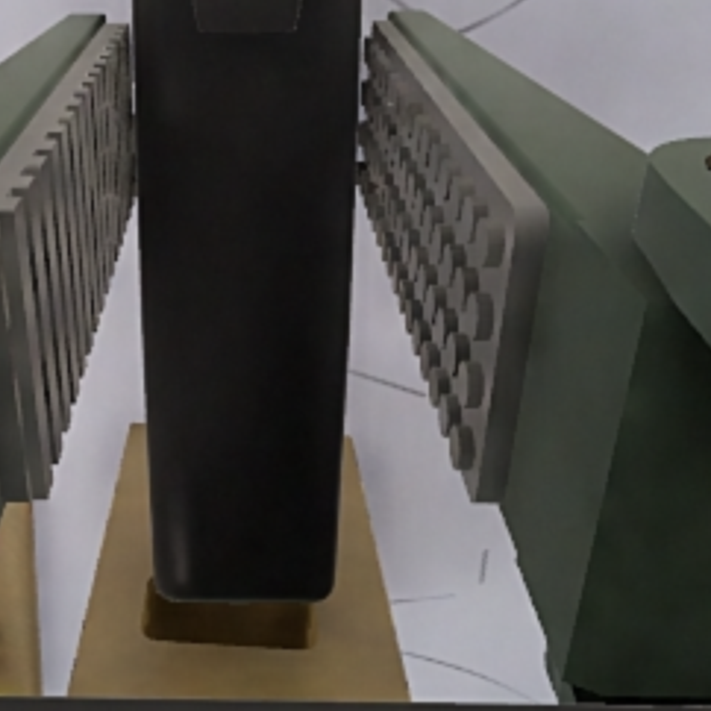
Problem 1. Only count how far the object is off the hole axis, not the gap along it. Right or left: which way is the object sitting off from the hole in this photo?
right
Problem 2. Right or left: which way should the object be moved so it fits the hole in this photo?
left
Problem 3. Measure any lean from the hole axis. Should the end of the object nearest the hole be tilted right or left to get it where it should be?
left
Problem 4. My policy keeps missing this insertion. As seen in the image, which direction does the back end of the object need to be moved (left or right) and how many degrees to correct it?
Right, 3.5 degrees
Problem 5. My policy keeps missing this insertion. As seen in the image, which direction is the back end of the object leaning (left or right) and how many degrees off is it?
Left, 3.5 degrees
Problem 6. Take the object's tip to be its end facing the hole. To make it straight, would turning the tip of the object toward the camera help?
Yes
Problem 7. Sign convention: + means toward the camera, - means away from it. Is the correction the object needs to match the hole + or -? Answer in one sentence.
The correction is -.
